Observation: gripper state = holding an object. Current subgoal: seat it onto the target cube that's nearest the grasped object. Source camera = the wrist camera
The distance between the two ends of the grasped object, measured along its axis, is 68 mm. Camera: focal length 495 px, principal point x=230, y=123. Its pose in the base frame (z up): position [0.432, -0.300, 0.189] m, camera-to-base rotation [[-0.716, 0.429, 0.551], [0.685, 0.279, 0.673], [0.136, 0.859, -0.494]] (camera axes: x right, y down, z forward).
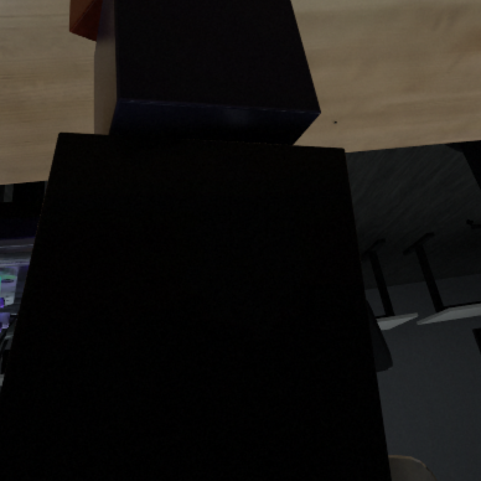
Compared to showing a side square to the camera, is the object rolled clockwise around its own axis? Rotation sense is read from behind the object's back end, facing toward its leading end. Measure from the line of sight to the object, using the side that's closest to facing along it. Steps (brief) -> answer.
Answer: Across its leading end, its midline runs from x=78, y=192 to x=310, y=203
Square to the camera, that would run from x=79, y=195 to x=311, y=201
So it's rolled about 3° clockwise
Final answer: yes

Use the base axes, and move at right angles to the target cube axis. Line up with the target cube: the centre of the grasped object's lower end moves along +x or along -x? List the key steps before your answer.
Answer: Move right ≈ 1.6 mm, along [-0.71, 0.70, 0.00]
Move to the far side ≈ -14.2 mm, along [0.70, 0.71, 0.00]
x: 1.6 × -0.71 + -14.2 × 0.7 = -11.1 mm
Final answer: -x

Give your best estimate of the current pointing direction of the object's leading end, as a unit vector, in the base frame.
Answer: [-0.06, 0.13, -0.99]

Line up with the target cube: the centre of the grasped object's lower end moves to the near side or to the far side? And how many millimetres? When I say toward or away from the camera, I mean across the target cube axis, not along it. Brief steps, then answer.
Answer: Leading end at x=197, y=198, target cube at x=198, y=157
Gap along the axis ≈ 5.8 mm
Pushed straight on, it lands at x=195, y=179
Its miss has a component of 21.6 px to the far side
Scale that way ≈ 1.52 px/mm
Offset = 21.6 / 1.52 = 14.2 mm
Final answer: near side, 14.2 mm

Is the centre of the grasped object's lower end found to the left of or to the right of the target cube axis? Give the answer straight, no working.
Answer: left

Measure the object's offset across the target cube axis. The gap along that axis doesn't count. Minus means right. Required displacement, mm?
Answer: -1.6 mm

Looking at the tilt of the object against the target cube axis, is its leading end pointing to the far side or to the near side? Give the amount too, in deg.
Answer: far side, 3°

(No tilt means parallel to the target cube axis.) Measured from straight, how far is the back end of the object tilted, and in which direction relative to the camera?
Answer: 3°, toward the camera

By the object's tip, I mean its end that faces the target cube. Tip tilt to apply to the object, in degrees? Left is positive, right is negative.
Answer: +8°

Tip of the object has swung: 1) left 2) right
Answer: 2

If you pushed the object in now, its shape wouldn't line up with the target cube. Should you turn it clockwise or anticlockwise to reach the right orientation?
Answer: Turn it clockwise.

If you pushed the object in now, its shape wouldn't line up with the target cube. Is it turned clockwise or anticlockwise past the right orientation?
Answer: It's turned anticlockwise past it.

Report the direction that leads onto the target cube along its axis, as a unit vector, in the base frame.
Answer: [0.00, 0.00, -1.00]

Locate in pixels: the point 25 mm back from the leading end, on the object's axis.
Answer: x=193, y=287

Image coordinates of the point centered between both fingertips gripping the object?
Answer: x=191, y=312

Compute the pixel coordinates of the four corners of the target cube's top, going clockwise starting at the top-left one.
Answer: x=115, y=99, x=324, y=112, x=251, y=194, x=92, y=194

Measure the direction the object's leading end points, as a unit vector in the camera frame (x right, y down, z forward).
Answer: [0.00, -0.84, 0.54]

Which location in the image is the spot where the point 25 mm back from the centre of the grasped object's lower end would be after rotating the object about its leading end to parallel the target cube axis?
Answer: x=207, y=288

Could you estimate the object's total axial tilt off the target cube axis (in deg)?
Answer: 8°
